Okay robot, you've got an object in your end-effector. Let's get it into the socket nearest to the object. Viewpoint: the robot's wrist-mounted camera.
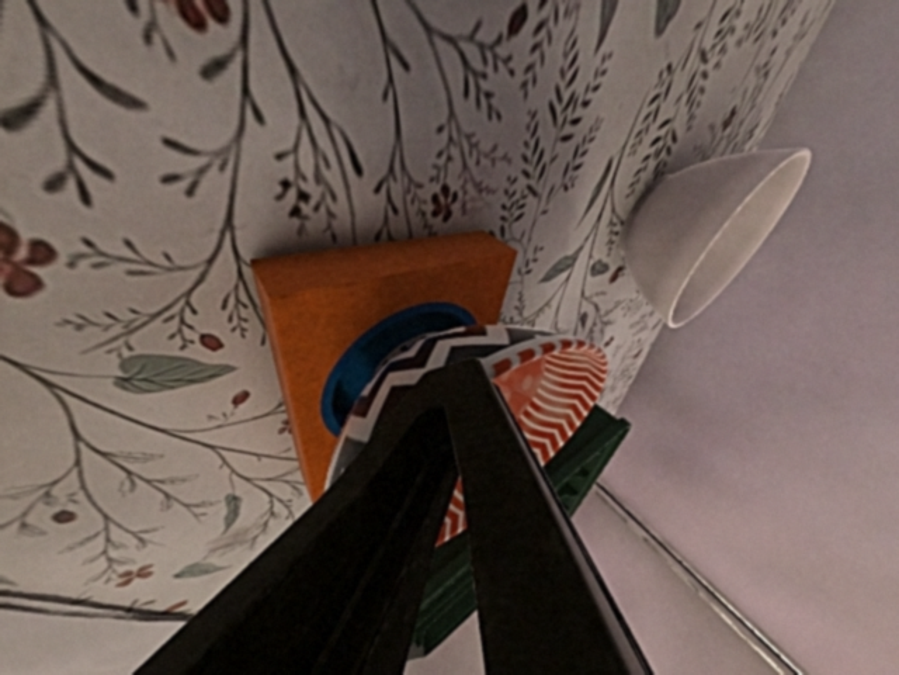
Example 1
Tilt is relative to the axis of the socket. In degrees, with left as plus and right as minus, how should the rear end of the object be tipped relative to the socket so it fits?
-3°
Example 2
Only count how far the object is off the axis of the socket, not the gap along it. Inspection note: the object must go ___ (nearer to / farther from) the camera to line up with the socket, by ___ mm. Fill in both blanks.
Farther from, 3.8 mm
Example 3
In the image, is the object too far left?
No
